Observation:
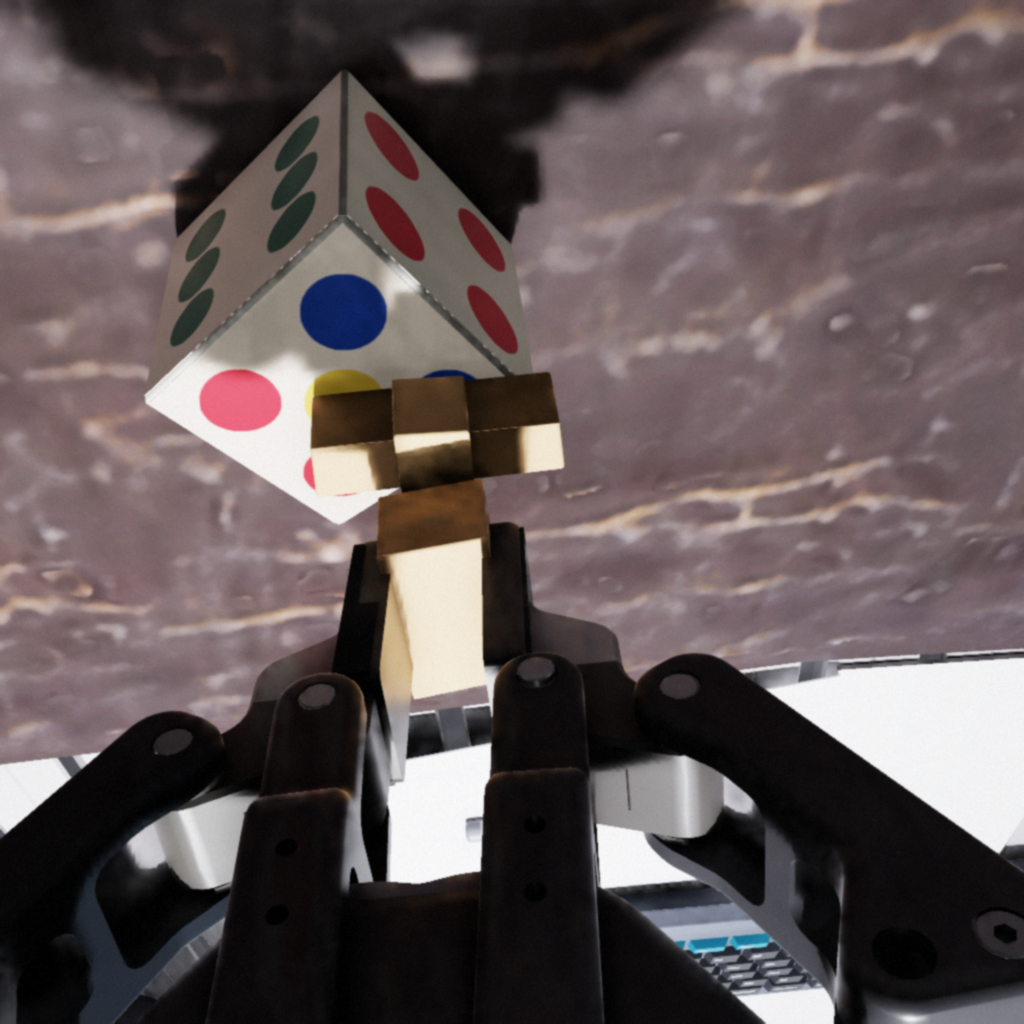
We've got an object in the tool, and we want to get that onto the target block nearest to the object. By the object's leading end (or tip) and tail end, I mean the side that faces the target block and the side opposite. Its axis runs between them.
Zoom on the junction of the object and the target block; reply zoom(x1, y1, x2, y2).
zoom(240, 270, 610, 640)
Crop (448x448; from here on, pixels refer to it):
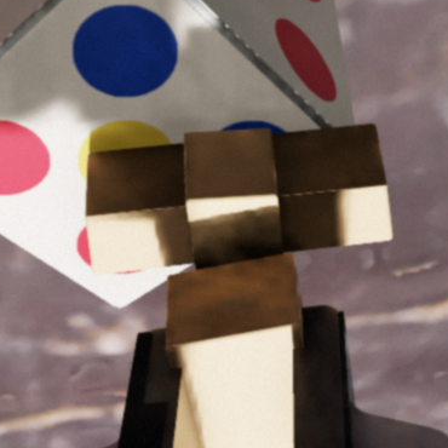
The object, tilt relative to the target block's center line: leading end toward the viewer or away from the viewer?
away
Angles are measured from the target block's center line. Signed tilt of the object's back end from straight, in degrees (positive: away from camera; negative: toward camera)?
-5°
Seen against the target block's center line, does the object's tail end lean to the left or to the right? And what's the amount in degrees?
left, 1 deg
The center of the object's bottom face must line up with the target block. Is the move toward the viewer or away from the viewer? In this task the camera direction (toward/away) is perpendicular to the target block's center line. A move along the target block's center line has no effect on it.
toward
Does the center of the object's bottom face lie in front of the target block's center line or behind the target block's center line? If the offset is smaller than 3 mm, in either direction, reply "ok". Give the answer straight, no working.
behind
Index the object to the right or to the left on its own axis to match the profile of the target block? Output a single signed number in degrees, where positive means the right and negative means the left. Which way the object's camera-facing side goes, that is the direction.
+4
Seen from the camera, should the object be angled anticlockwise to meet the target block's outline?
No
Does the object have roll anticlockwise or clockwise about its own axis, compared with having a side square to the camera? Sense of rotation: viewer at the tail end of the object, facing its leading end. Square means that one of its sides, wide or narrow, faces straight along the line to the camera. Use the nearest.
anticlockwise
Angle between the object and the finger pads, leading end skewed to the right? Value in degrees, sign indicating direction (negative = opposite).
-2
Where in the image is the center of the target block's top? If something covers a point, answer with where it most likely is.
(244, 302)
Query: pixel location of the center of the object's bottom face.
(248, 354)
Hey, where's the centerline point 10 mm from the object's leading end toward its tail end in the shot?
(251, 404)
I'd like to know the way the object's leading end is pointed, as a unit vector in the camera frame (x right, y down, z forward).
[-0.08, -0.66, 0.74]
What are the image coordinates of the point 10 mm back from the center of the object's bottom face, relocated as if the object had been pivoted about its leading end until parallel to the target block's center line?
(252, 408)
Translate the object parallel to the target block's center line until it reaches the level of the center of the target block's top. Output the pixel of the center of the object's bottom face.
(246, 325)
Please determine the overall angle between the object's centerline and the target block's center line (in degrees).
5 deg
